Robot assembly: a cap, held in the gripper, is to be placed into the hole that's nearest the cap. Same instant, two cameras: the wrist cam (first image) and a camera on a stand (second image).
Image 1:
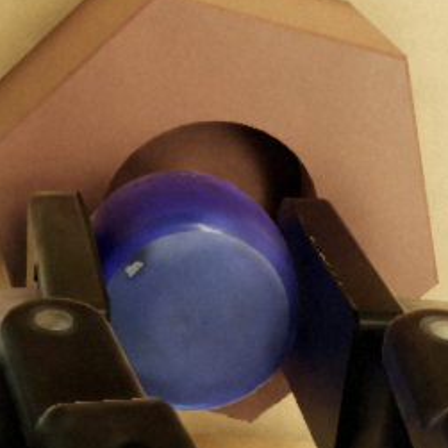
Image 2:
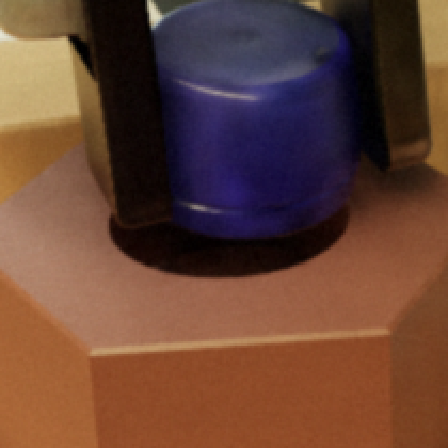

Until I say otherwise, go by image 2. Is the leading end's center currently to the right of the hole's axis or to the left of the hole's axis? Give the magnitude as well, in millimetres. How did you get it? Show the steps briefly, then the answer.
Leading end at [248, 181], hole at [229, 217]
Gap along the axis ≈ 1.7 mm
Pushed straight in, it lands at [249, 192]
Its miss has a component of 21.3 px to the right
Scale that way ≈ 7.48 px/mm
Offset = 21.3 / 7.48 = 2.8 mm
Answer: 2.8 mm right

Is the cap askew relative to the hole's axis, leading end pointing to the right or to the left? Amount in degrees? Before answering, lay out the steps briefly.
Leading end at [248, 181]
20 mm back along its center line: [244, 50]
If it were straight, that would be at [241, 45]
The difference has a component of 2.4 px to the right
At about 7.72 px/mm, that's 2.4 / 7.72 = 0.3 mm
Its tail end leans asin(0.3 / 20) = 1° that way, so its leading end points to the left
Answer: 1° left

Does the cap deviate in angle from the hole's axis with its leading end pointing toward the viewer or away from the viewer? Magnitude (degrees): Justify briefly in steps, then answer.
Leading end at [248, 181]
20 mm back along its center line: [244, 50]
If it were straight, that would be at [241, 45]
The difference has a component of 5.4 px toward the viewer
At about 3.06 px/mm, that's 5.4 / 3.06 = 1.8 mm
Its tail end leans asin(1.8 / 20) = 5° that way, so its leading end points away from the viewer
Answer: 5° away

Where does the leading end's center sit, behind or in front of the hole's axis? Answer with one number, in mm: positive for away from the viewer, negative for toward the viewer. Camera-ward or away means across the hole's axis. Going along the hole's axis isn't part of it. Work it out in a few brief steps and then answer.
Image 2: leading end at [248, 181], hole at [229, 217]
Image 1: leading end at [175, 263], hole at [208, 223]
Let g be the gap along the axis, d the offset away from image 2's camera, and s the offset to the right in image 2
s ≈ 2.8 mm
In image 2 it looks 4.8 mm out along the axis: 0.88 g + 0.47 d = 4.8
In image 1 it looks -6.3 mm across the axis (right is positive): -0.59 d - 0.81 s = -6.3
Solving: g = 1.8 mm, d = 6.8 mm
Answer: 6.8
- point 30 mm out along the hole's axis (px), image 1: [237, 318]
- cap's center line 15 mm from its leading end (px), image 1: [187, 301]
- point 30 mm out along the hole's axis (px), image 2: [217, 6]
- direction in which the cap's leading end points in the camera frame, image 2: [-0.02, 0.84, 0.55]
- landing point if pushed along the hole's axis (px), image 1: [174, 258]

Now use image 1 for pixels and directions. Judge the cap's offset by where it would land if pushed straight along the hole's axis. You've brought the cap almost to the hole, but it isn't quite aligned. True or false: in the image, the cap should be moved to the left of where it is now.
False

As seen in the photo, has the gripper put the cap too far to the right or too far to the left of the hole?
It has put it too far to the left.
